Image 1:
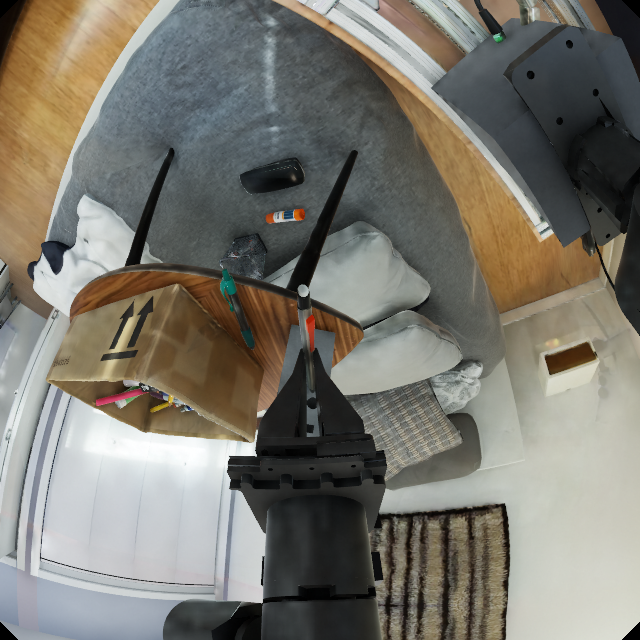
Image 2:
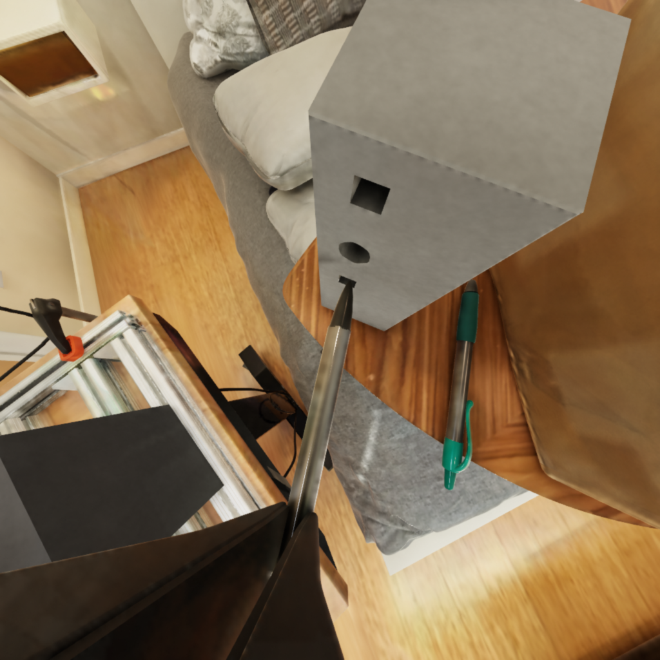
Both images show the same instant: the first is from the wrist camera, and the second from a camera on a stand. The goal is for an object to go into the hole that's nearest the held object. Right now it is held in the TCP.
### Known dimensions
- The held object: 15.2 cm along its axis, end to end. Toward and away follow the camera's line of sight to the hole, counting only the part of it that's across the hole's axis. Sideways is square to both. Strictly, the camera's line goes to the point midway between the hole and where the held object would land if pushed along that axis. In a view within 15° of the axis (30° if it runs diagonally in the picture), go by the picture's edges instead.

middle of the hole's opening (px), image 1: [312, 403]
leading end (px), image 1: [312, 392]
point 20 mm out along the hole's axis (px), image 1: [316, 395]
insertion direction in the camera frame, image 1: [-0.16, 0.57, 0.80]
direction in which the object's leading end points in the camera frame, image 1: [0.01, 0.56, 0.83]
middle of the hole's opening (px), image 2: [354, 253]
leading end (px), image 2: [349, 282]
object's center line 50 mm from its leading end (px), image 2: [319, 420]
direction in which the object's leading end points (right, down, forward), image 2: [0.22, -0.95, 0.21]
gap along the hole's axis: 0.0067 m
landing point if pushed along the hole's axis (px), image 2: [356, 266]
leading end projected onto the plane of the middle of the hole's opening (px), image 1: [311, 395]

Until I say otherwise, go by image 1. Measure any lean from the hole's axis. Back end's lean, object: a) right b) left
b

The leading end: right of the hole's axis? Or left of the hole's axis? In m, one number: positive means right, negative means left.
-0.0039

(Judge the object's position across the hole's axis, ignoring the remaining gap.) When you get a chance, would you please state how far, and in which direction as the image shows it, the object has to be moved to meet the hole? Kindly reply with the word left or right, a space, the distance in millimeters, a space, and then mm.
right 3.9 mm

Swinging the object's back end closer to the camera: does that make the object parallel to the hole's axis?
no

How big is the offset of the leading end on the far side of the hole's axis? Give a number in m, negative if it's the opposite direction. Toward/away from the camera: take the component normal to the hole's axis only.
+0.0076

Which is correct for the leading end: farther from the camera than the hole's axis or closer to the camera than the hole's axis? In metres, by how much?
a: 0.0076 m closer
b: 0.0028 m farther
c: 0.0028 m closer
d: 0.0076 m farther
d

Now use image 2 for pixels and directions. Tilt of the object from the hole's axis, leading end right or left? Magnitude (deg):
left, 10°
